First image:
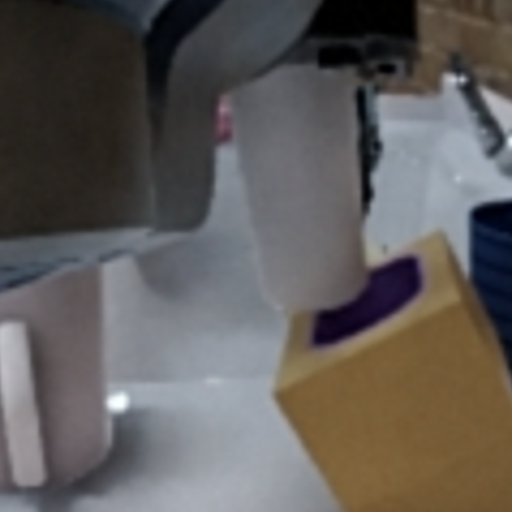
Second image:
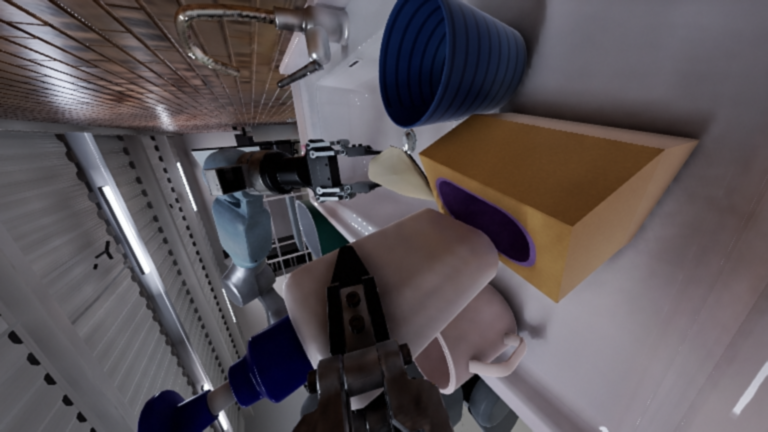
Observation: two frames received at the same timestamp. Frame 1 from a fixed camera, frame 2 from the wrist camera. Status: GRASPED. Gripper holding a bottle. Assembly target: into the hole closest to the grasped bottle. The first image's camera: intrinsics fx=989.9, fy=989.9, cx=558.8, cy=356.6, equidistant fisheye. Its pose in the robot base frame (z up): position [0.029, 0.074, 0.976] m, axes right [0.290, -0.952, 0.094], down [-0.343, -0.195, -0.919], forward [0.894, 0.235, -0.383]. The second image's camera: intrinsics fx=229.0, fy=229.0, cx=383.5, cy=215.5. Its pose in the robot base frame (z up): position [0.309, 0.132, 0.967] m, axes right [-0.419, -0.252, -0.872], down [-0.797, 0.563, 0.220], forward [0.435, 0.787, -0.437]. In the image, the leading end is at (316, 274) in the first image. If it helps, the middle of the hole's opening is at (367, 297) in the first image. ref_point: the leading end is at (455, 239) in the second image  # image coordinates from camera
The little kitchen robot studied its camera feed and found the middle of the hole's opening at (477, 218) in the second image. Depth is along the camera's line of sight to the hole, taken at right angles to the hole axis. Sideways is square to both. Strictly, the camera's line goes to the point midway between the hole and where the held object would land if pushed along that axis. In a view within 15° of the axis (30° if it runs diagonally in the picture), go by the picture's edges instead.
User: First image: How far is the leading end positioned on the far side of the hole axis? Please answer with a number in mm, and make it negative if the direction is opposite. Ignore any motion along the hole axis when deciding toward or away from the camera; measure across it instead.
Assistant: 9.8

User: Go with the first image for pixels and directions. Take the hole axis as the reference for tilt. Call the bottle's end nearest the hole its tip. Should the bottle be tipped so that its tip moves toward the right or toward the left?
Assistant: Its tip should move toward the right.

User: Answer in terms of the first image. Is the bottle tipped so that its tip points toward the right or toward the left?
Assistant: Its tip points toward the left.

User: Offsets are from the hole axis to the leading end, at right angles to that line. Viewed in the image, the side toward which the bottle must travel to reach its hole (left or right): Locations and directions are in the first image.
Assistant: Right

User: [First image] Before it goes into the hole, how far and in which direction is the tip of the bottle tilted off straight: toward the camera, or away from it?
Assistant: 15° away from the camera
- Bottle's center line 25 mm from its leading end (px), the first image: (308, 214)
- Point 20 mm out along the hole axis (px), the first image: (342, 252)
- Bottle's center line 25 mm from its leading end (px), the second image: (431, 255)
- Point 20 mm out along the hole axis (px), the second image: (453, 236)
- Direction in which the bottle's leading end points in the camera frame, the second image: [0.79, -0.39, 0.47]
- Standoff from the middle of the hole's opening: 15.8 mm
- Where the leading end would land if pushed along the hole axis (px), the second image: (472, 226)
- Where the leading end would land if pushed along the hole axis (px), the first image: (335, 308)

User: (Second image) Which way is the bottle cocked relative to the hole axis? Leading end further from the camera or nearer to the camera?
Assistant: Further

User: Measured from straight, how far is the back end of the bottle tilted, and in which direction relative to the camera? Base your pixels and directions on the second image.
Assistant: 24°, toward the camera
